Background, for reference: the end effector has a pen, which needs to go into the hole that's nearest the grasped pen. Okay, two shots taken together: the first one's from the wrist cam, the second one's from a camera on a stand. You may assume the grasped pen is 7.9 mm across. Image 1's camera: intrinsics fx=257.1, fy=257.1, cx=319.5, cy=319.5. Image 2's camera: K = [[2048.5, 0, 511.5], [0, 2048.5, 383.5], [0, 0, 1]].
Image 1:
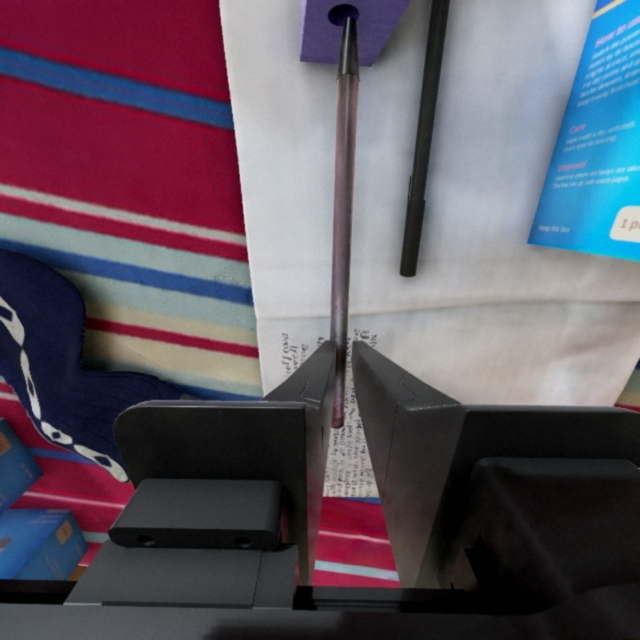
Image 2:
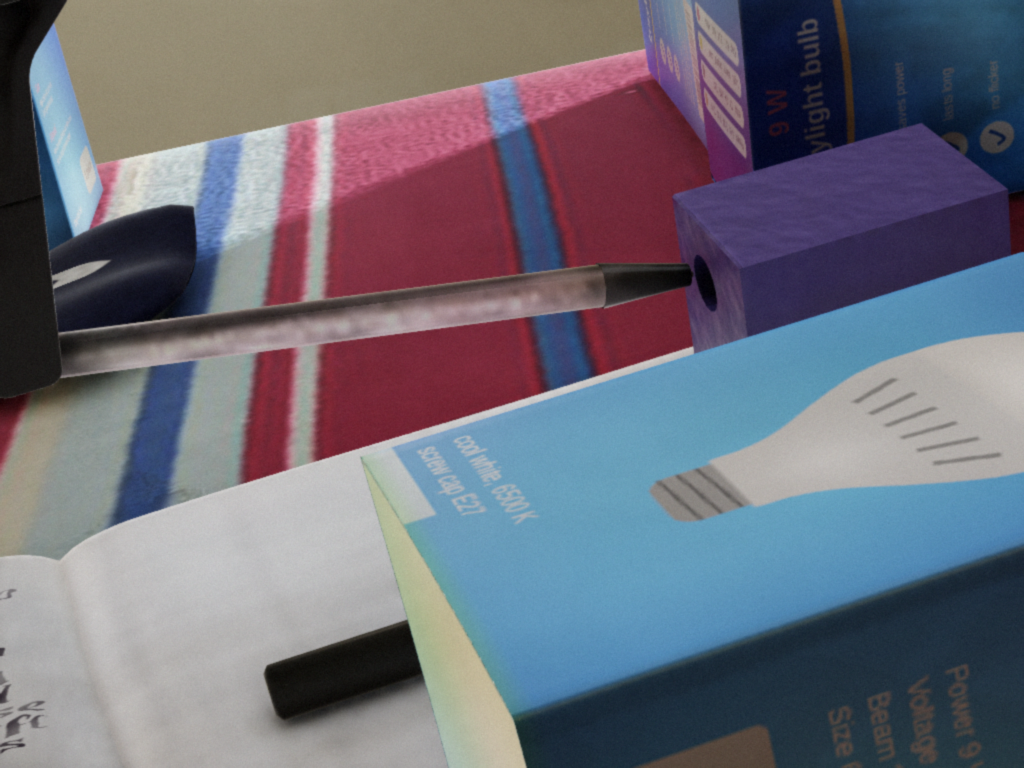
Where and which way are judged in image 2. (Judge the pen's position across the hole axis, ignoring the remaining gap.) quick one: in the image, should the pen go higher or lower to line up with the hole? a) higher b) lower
b

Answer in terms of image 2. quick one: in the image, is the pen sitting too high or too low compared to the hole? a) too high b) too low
a

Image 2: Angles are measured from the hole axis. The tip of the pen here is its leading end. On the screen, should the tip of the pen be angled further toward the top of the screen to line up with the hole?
Yes

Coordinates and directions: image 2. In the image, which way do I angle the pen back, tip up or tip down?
Tip up

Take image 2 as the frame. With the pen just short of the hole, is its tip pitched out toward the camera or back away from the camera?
Back away from the camera

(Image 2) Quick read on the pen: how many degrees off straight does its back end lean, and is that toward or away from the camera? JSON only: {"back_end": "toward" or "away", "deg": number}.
{"back_end": "toward", "deg": 3}

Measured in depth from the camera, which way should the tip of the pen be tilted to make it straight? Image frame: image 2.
Toward the camera

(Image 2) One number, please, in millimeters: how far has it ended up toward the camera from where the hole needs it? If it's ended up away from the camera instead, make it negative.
+3 mm

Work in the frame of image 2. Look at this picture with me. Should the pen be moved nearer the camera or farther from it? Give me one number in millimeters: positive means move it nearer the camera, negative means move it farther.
-3 mm

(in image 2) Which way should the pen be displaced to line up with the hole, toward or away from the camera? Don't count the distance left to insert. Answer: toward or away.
away
